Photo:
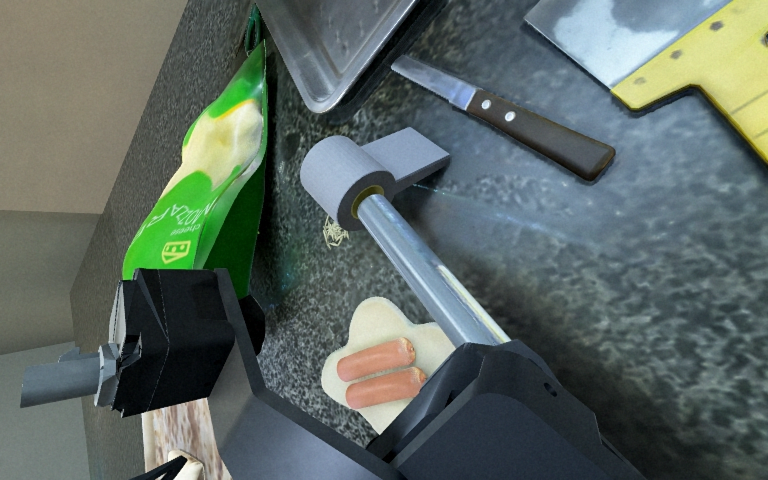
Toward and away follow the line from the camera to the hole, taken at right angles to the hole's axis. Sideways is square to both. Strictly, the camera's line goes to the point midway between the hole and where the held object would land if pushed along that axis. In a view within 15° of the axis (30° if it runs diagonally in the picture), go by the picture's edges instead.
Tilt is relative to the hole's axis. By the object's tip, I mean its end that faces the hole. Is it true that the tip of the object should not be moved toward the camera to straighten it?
No
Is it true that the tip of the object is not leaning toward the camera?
Yes
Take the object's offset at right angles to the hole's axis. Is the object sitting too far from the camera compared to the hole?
No
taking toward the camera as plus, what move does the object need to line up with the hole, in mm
-12 mm
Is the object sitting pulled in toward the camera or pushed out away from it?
Pulled in toward the camera, 12 mm.
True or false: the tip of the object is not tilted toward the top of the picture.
False
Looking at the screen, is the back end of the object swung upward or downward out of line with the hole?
downward
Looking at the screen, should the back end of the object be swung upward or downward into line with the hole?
upward
